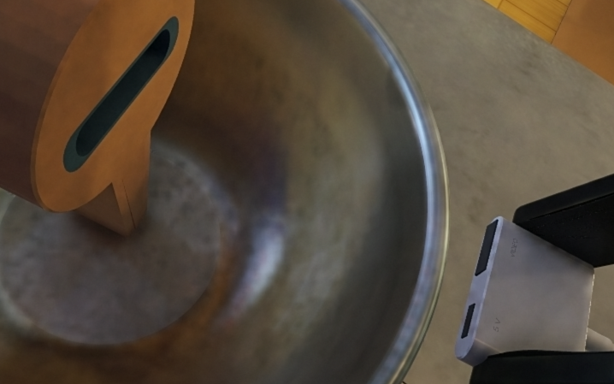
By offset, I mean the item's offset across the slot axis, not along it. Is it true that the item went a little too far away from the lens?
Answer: No

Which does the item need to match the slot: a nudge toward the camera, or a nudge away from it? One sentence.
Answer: It needs a nudge away from the camera.

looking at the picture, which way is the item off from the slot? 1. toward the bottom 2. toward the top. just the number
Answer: 1
